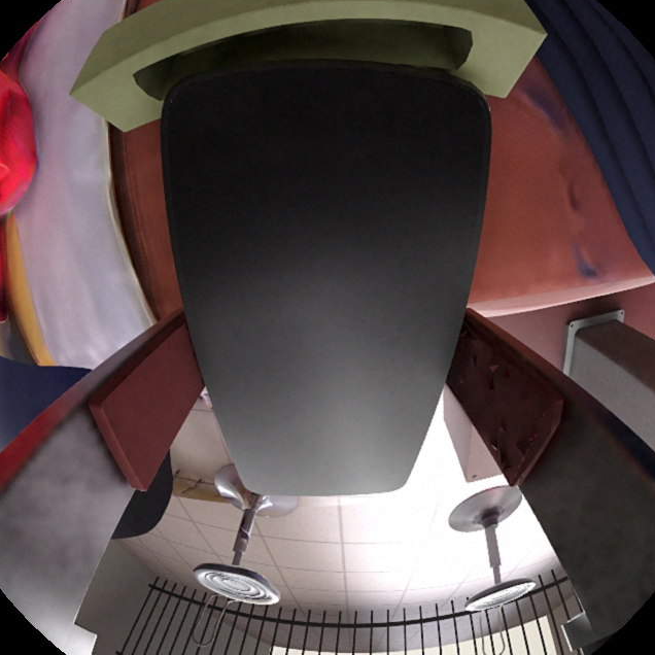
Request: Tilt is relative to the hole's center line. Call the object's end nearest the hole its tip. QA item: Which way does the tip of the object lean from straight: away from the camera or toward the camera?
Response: The tip leans 27° toward the camera.
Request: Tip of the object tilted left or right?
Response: Left
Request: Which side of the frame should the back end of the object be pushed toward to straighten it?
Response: Left
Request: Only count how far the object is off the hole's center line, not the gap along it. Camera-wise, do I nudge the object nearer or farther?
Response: nearer
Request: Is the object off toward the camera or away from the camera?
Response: away from the camera
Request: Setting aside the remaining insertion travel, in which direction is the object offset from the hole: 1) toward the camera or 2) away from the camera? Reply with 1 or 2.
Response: 2
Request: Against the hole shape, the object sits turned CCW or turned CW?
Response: CW
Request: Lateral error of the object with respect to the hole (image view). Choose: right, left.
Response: Right
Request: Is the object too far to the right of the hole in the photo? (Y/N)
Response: Y
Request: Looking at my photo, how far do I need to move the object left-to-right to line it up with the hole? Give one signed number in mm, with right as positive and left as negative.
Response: -7.7 mm
